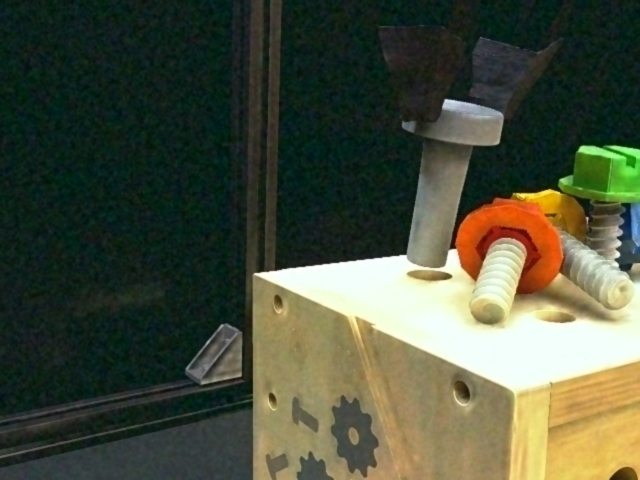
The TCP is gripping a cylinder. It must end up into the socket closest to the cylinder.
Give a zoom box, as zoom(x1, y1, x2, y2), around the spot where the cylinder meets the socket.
zoom(330, 100, 570, 340)
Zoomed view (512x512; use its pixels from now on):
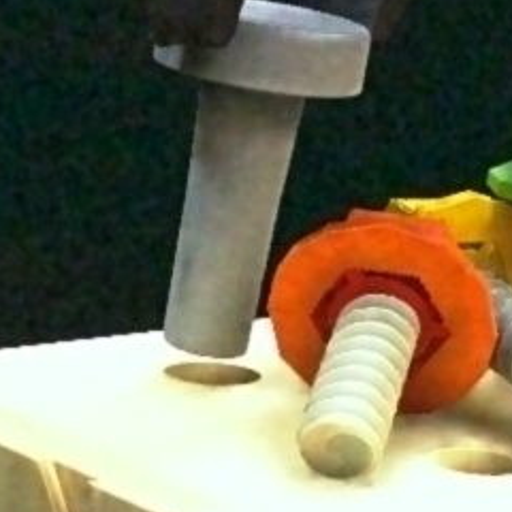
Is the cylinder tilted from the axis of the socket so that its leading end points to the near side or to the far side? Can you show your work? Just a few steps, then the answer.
If it were straight, the cylinder would be seen about 77° from end-on
It's seen about 73° from end-on
Its rear end leans 77 - 73 = 4° to the near side, so its leading end points to the far side
Final answer: far side
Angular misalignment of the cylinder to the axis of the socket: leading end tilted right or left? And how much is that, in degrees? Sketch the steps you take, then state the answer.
Leading end at (204, 344)
50 mm back along its center line: (262, 43)
If it were straight, that would be at (223, 37)
The difference has a component of 38.2 px right
At about 6.42 px/mm, that's 38.2 / 6.42 = 6.0 mm
Its rear end leans asin(6.0 / 50) = 7° that way, so its leading end points left
Final answer: 7° left
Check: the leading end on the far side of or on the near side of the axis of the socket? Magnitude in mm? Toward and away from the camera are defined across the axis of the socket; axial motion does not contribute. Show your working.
Leading end at (204, 344), socket at (212, 373)
Gap along the axis ≈ 6.1 mm
Pushed straight in, it lands at (202, 380)
Its miss has a component of 7.9 px to the near side
Scale that way ≈ 1.42 px/mm
Offset = 7.9 / 1.42 = 5.6 mm
Final answer: 5.6 mm to the near side
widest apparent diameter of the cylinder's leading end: 86 px
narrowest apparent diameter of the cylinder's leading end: 25 px
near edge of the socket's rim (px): (212, 384)
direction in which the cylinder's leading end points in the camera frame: [-0.14, 0.95, 0.29]
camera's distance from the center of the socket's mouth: 30.5 cm
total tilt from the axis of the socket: 8°
